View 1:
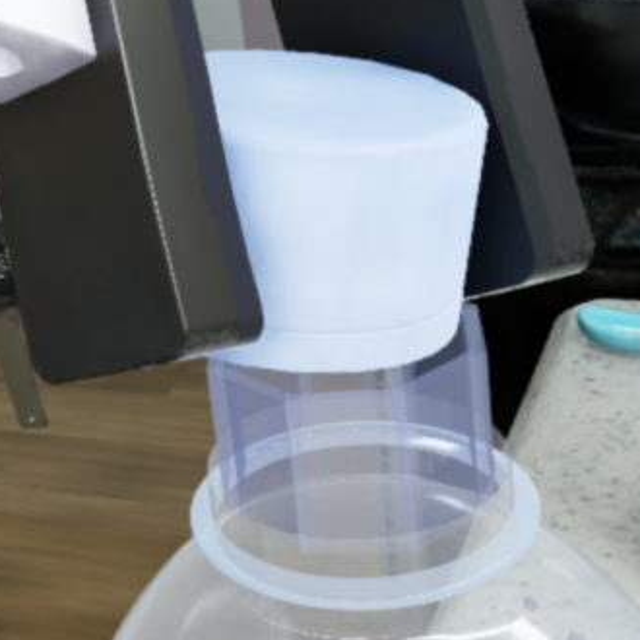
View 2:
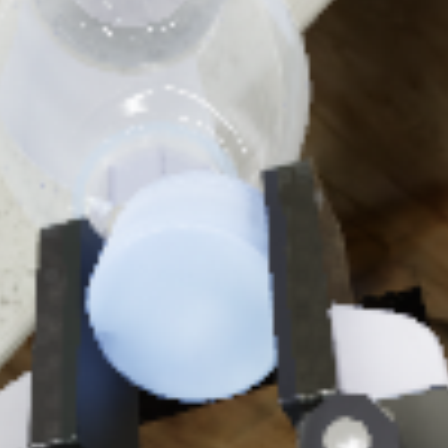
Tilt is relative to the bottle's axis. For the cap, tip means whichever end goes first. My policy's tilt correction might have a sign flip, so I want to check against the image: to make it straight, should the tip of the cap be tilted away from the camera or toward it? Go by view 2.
The tip should be tilted toward the camera.
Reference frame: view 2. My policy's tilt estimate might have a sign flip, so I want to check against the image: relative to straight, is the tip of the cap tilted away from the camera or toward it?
The tip is tilted away from the camera.
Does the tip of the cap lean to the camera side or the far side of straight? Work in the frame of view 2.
It leans to the far side, by 4°.
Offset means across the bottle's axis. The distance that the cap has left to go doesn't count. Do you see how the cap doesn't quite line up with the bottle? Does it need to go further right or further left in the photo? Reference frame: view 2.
It needs to go further left.
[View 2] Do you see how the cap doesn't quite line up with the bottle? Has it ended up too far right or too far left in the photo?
It's ended up too far right.
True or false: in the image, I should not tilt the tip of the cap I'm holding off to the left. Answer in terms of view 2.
False
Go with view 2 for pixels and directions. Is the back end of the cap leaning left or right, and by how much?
Left, 12°
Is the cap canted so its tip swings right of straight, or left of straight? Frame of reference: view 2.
Right
